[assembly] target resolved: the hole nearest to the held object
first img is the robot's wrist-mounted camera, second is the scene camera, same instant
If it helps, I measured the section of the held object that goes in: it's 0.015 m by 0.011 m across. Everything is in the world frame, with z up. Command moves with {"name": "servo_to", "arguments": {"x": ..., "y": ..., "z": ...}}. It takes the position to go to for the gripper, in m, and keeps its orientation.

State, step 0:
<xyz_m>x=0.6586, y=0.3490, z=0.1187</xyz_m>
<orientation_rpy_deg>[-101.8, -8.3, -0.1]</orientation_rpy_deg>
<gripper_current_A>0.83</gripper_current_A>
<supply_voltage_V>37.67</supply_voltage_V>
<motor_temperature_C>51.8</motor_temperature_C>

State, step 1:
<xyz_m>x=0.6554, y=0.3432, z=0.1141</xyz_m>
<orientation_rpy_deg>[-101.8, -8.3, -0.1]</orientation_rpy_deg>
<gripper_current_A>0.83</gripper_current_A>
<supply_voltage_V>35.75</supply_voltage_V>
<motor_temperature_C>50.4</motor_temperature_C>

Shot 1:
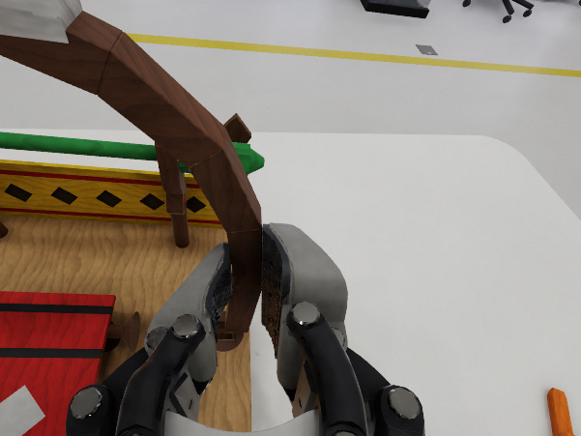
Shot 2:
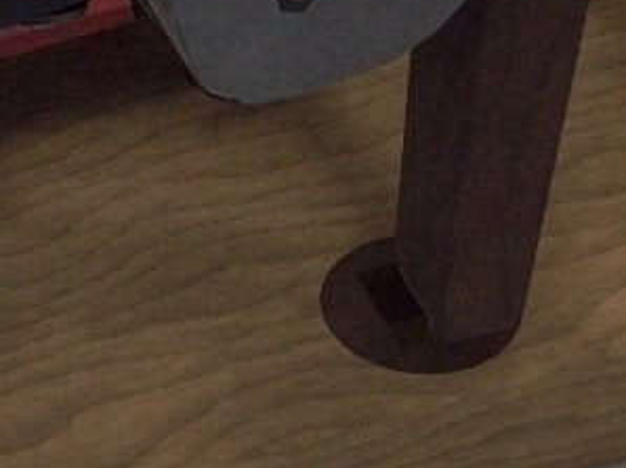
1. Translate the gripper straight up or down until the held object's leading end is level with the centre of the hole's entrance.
{"name": "servo_to", "arguments": {"x": 0.6554, "y": 0.3432, "z": 0.1073}}
